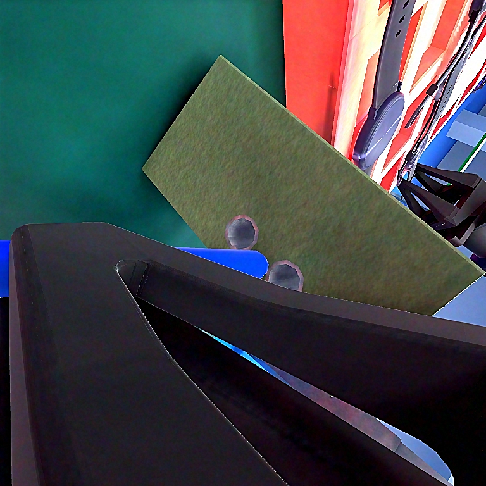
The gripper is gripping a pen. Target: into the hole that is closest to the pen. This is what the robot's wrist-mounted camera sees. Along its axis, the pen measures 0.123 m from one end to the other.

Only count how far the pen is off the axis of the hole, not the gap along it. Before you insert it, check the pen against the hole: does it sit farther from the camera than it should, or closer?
Farther
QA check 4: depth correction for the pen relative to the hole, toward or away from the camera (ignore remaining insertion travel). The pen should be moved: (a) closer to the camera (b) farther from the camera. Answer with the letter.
a
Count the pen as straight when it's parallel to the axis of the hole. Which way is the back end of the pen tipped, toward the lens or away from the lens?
Away from the lens
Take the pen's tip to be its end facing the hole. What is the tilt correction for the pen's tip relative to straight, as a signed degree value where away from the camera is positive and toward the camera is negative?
+15°
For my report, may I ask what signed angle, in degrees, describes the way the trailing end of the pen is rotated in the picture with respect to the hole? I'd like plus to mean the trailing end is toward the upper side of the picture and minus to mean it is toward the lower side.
+3°
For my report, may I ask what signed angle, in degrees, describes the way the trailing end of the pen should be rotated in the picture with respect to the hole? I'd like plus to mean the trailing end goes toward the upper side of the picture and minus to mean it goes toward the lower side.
-3°
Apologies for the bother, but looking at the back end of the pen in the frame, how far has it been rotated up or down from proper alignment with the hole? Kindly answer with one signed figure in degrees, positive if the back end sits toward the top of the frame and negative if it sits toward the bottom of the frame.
+3°
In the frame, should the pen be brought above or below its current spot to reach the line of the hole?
Below
